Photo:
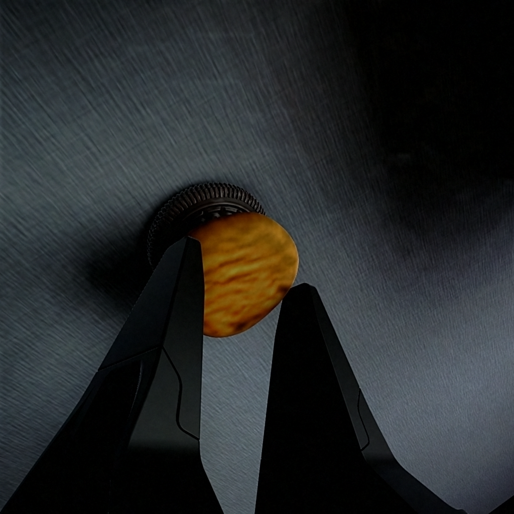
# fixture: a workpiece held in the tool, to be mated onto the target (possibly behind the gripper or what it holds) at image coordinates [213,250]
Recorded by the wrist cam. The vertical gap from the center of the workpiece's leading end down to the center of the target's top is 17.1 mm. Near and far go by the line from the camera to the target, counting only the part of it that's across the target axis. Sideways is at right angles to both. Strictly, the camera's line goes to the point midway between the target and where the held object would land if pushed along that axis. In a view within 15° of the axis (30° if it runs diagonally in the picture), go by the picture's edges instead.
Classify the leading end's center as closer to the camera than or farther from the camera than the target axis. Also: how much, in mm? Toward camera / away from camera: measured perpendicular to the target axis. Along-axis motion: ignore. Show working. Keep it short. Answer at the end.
Leading end at [228, 272], target at [213, 250]
Gap along the axis ≈ 17.1 mm
Pushed straight on, it lands at [210, 244]
Its miss has a component of 6.3 px closer to the camera
Scale that way ≈ 2.32 px/mm
Offset = 6.3 / 2.32 = 2.7 mm
Answer: 2.7 mm closer
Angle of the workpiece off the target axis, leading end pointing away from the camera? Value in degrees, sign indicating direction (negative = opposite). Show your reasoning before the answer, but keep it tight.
If it were straight, the workpiece would be seen about 42° from end-on
It's seen about 41° from end-on
Its back end leans 42 - 41 = 1° closer to the camera, so its leading end points farther from the camera
Answer: 1
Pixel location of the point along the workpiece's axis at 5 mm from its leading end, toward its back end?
[234, 281]
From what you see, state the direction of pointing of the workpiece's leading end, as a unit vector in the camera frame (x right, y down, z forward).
[-0.42, -0.52, 0.75]
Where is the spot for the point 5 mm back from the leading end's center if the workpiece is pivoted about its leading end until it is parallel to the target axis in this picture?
[234, 281]
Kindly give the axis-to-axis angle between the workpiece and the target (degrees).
1
